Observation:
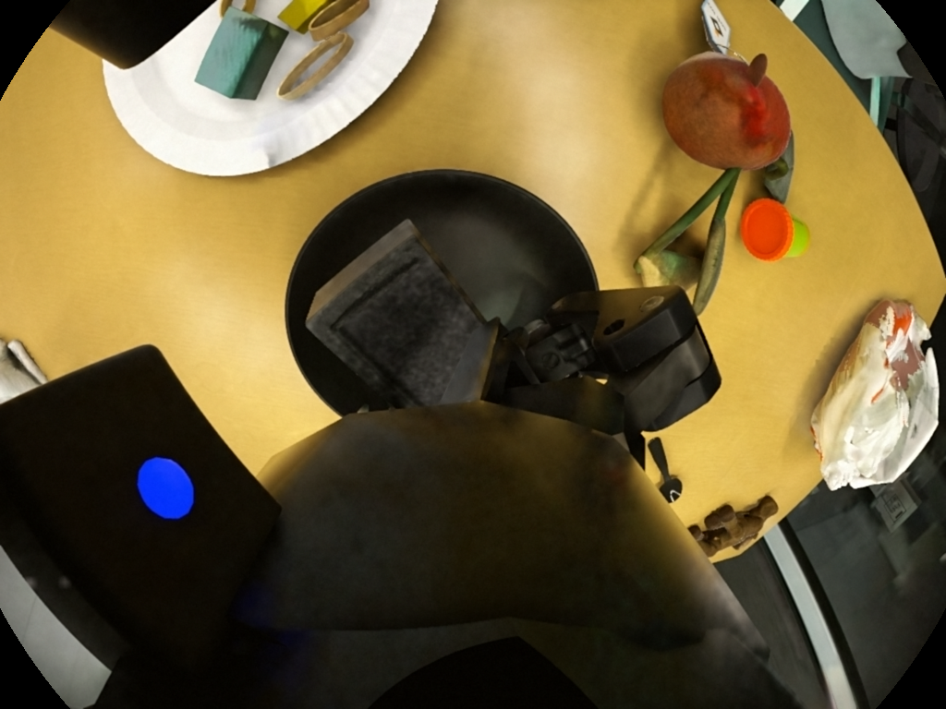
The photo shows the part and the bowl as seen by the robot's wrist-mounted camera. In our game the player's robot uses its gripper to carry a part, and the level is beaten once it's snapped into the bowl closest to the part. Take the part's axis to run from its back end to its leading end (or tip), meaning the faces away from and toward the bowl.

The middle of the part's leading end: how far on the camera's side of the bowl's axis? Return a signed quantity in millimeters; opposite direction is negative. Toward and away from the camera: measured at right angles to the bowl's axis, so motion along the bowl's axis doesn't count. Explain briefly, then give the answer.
Leading end at (446, 353), bowl at (443, 339)
Gap along the axis ≈ 16.3 mm
Pushed straight in, it lands at (445, 335)
Its miss has a component of 3.2 px towards the camera
Scale that way ≈ 1.64 px/mm
Offset = 3.2 / 1.64 = 2.0 mm
Answer: 2.0
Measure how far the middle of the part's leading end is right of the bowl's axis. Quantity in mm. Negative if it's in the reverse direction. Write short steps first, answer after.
Leading end at (446, 353), bowl at (443, 339)
Gap along the axis ≈ 16.3 mm
Pushed straight in, it lands at (445, 335)
Its miss has a component of 2.1 px right
Scale that way ≈ 1.94 px/mm
Offset = 2.1 / 1.94 = 1.1 mm
Answer: 1.1
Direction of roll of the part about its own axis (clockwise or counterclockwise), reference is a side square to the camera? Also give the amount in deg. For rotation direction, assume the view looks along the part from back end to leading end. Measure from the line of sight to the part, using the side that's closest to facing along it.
counterclockwise, 20 degrees
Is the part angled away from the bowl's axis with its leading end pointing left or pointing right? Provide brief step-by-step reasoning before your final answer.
Leading end at (446, 353)
10 mm back along its center line: (450, 365)
If it were straight, that would be at (447, 366)
The difference has a component of 3.2 px right
At about 2.2 px/mm, that's 3.2 / 2.2 = 1.5 mm
Its back end leans asin(1.5 / 10) = 9° that way, so its leading end points left
Answer: left
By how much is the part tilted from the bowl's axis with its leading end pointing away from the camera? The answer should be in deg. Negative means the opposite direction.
3
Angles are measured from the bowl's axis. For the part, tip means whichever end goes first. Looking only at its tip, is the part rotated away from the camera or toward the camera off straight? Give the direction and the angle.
Away from the camera, 3°
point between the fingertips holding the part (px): (460, 373)
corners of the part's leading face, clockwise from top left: (315, 292), (407, 217), (544, 399), (473, 445)
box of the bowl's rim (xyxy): [289, 177, 596, 444]
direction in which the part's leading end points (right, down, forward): [-0.23, -0.52, 0.82]
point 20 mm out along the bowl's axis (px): (444, 361)
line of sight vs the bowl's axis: 33 degrees
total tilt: 9 degrees
